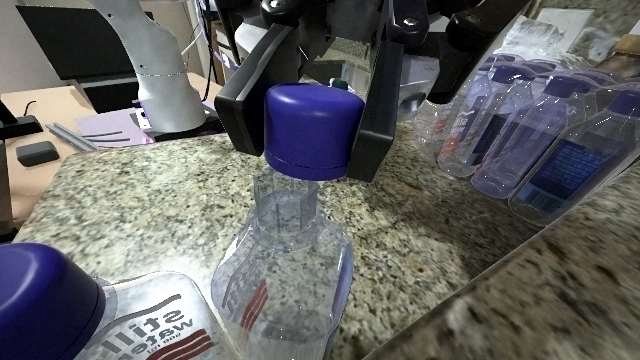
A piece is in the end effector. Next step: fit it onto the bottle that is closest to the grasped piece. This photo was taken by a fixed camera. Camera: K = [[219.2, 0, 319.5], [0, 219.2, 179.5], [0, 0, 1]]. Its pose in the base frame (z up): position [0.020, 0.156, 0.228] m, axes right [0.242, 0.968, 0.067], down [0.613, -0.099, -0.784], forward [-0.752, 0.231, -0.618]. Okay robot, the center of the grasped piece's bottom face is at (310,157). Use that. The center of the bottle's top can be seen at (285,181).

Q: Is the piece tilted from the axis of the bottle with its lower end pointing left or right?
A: Left
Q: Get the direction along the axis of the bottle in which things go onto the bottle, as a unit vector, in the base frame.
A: [0.00, 0.00, -1.00]
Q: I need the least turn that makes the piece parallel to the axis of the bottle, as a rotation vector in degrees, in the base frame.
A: [5, 5, 0]
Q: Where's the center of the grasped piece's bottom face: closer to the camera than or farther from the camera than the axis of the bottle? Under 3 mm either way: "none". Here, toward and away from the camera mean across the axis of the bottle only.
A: none
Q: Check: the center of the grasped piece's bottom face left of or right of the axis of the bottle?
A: Right
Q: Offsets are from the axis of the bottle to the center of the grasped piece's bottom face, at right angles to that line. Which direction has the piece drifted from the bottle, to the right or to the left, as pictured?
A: It has drifted to the right.
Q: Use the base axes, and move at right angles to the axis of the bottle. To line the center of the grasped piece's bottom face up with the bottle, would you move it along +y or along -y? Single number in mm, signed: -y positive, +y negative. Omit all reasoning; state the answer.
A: 8
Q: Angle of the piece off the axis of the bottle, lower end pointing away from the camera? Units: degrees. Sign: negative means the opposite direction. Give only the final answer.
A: -6
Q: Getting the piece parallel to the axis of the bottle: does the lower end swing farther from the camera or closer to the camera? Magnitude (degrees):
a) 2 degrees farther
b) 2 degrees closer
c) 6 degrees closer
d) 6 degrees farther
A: d
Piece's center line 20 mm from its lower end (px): (317,93)
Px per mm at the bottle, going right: 2.8
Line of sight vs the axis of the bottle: 51 degrees
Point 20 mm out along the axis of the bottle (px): (283,130)
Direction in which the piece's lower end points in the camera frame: [-0.13, 0.84, 0.53]
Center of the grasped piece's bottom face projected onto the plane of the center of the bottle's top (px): (308,184)
